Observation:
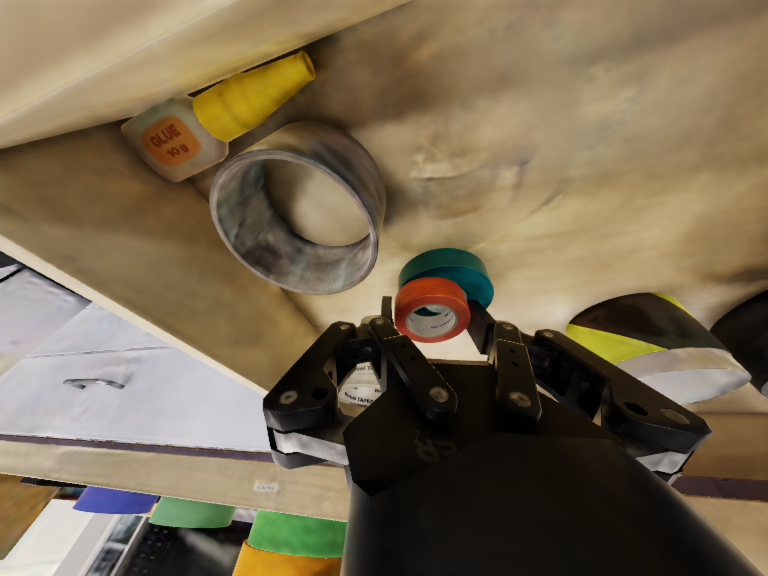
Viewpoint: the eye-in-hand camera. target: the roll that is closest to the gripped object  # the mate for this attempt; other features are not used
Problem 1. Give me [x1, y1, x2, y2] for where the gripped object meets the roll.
[310, 180, 540, 410]
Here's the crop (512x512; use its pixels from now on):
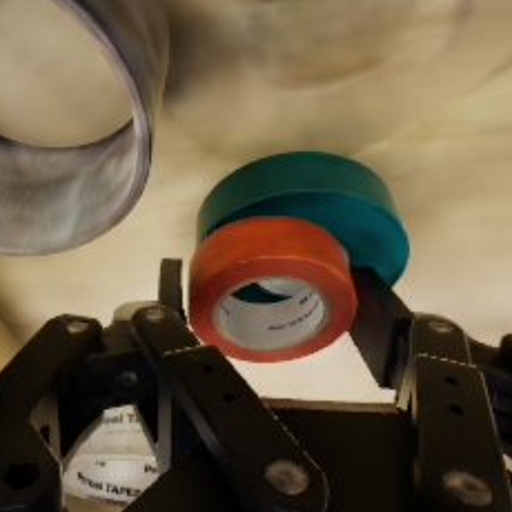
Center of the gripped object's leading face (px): (265, 272)
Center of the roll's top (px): (298, 269)
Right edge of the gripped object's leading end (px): (345, 263)
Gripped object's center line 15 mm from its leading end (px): (269, 306)
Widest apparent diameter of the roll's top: 215 px
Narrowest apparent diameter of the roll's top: 135 px
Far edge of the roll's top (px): (302, 326)
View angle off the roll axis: 51°
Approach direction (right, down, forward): [0.08, -0.73, 0.68]
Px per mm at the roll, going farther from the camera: 1.8
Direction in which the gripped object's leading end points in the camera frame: [0.05, -0.67, 0.74]
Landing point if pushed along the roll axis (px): (264, 263)
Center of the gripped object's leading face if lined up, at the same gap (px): (299, 278)
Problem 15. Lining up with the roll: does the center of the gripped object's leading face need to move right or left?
Right
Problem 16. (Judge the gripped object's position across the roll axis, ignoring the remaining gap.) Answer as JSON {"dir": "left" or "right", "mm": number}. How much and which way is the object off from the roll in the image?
{"dir": "left", "mm": 11}
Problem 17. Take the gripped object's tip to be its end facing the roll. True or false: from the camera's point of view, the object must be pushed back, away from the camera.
True
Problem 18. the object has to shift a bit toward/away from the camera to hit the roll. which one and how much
away, 5 mm
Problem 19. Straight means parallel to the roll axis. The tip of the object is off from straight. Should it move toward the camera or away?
toward
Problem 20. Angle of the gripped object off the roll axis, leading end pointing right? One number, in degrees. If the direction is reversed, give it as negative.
-3
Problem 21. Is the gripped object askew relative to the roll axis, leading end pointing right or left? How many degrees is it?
Left, 3°
